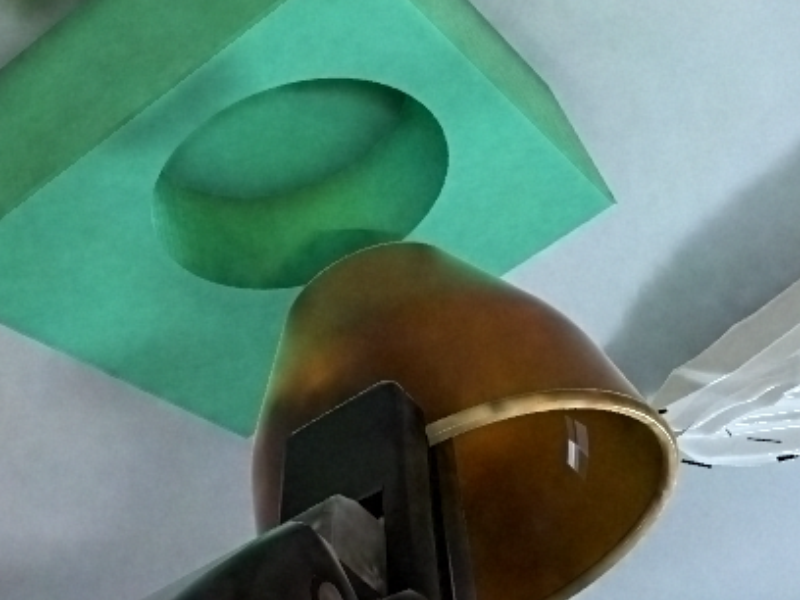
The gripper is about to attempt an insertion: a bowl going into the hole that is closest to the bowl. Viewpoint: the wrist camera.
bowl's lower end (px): (372, 304)
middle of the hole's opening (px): (303, 192)
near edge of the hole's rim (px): (268, 88)
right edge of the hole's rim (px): (447, 144)
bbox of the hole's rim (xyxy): [151, 77, 448, 288]
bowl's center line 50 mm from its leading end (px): (478, 539)
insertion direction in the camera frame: [-0.22, -0.63, 0.74]
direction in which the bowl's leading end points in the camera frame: [-0.29, -0.58, 0.76]
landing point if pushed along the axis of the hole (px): (330, 180)
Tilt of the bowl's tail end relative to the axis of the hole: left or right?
right
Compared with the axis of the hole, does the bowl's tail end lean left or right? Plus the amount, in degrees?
right, 4.7°
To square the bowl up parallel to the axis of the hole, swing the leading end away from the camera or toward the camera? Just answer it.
toward
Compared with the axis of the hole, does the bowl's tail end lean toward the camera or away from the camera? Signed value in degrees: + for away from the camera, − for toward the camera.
-2.2
